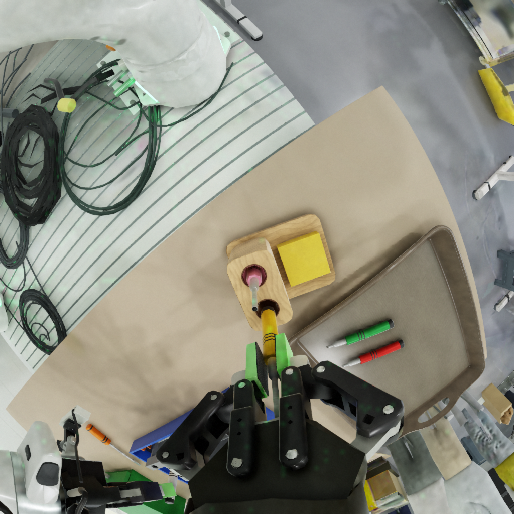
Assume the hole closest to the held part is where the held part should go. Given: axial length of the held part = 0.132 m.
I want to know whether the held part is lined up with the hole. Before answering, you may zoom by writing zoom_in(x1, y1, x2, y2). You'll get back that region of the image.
zoom_in(220, 260, 320, 360)
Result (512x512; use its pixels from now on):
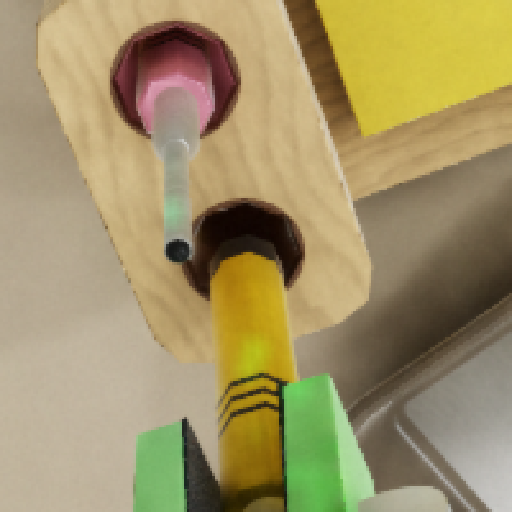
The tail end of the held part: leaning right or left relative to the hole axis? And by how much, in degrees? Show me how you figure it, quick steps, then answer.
Leading end at (245, 263)
50 mm back along its center line: (260, 416)
If it were straight, that would be at (262, 405)
The difference has a component of 3.7 px left
At about 6.25 px/mm, that's 3.7 / 6.25 = 0.6 mm
Its tail end leans asin(0.6 / 50) = 1° that way, so its leading end points right
=> left, 1°
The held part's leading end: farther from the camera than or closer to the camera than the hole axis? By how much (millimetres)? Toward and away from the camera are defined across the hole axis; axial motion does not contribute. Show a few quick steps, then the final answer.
Leading end at (245, 263), hole at (242, 254)
Gap along the axis ≈ 2.7 mm
Pushed straight in, it lands at (244, 256)
Its miss has a component of 2.0 px farther from the camera
Scale that way ≈ 4.54 px/mm
Offset = 2.0 / 4.54 = 0.4 mm
=> farther, 0.4 mm
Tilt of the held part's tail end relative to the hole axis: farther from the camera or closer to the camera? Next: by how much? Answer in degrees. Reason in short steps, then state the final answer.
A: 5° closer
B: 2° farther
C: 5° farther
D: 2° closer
If it were straight, the held part would be seen about 28° from end-on
It's seen about 30° from end-on
Its tail end leans 30 - 28 = 2° farther from the camera, so its leading end points closer to the camera
=> B
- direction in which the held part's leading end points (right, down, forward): [-0.01, -0.31, 0.95]
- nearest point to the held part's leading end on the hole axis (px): (243, 261)
